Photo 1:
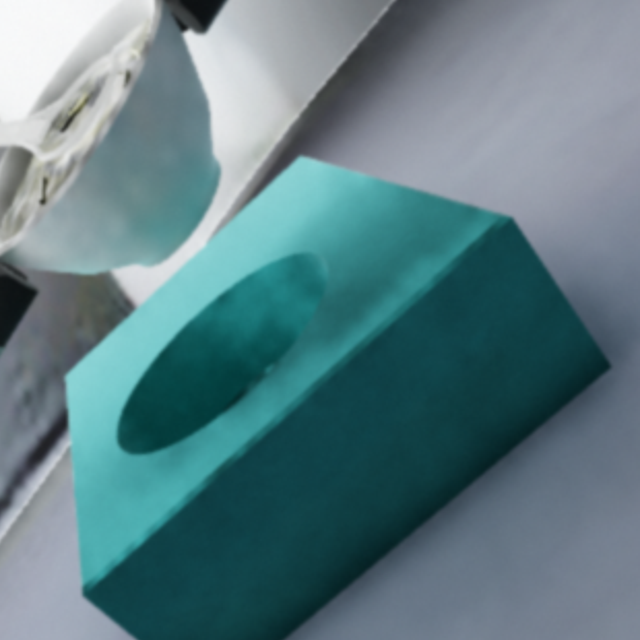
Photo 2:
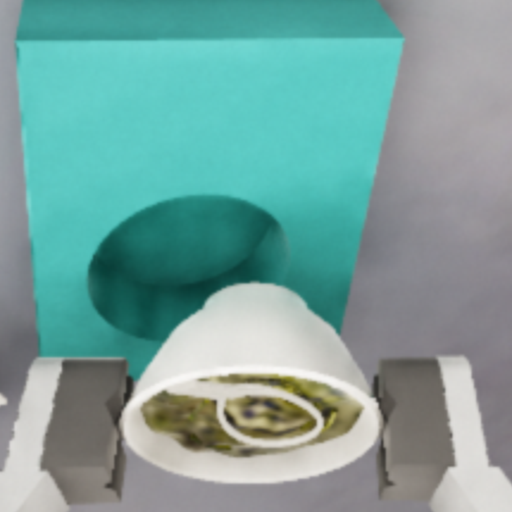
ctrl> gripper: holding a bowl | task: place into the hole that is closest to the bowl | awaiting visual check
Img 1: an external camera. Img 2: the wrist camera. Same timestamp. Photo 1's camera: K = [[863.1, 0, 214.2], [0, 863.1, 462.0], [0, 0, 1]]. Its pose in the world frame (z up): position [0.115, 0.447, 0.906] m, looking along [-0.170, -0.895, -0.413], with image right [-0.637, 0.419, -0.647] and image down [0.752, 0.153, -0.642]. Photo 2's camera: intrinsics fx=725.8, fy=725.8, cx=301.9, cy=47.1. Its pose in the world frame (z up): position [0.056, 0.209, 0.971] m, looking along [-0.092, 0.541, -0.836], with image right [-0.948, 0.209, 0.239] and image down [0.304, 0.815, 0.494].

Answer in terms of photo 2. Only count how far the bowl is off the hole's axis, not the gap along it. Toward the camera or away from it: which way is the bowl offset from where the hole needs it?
Toward
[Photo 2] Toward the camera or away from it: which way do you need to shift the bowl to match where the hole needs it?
Away
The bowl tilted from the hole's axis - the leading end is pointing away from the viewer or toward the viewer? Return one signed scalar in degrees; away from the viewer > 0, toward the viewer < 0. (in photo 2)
-8
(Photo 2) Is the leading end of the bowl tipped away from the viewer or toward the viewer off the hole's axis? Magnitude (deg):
8° toward
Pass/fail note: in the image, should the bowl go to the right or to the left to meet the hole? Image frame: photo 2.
To the left
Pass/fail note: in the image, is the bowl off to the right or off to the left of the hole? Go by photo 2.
Off to the right
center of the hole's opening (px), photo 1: [216, 350]
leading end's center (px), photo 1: [177, 212]
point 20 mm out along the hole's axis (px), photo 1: [127, 254]
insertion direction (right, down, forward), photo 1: [0.65, 0.64, 0.41]
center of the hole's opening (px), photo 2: [192, 272]
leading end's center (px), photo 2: [255, 312]
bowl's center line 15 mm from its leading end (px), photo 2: [253, 392]
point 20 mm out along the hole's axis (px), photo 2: [204, 353]
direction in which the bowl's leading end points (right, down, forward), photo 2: [-0.02, -0.64, 0.77]
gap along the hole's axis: 18.0 mm
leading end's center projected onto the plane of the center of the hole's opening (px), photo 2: [239, 243]
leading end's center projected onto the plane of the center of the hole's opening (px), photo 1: [251, 297]
